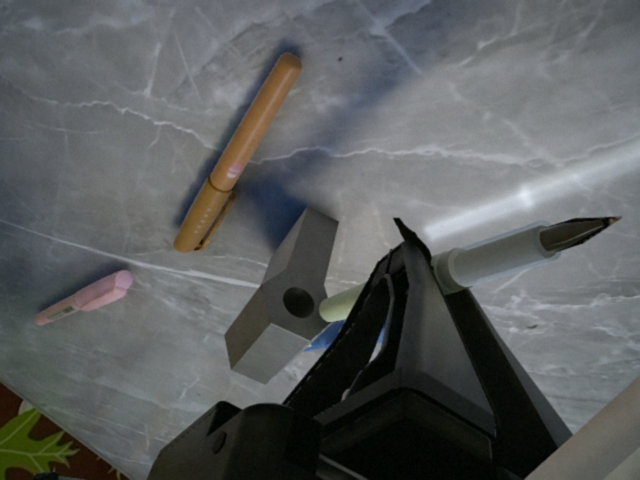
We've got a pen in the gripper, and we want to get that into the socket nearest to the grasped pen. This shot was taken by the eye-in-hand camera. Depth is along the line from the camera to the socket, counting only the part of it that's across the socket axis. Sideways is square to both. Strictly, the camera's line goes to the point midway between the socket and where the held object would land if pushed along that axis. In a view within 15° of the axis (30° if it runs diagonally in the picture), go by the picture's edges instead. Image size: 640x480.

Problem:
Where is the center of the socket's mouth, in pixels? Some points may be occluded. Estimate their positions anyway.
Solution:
(298, 302)

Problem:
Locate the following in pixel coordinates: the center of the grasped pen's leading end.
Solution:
(327, 310)

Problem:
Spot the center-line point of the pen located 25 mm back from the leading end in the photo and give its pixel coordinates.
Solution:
(359, 300)

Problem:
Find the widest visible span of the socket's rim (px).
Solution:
34

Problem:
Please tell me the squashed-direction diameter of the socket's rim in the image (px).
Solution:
27

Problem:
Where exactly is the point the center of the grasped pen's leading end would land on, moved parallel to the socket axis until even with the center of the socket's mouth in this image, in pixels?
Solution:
(322, 316)

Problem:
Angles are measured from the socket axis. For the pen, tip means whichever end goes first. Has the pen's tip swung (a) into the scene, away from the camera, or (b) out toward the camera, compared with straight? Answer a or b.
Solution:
a

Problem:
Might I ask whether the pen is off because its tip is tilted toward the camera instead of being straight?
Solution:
No

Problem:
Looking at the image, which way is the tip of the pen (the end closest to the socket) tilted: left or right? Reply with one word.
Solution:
left

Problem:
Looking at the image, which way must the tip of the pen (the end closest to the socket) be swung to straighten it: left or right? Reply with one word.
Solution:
right

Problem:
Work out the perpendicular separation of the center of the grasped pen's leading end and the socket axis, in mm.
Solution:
12

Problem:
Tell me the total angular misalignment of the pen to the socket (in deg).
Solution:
19.3
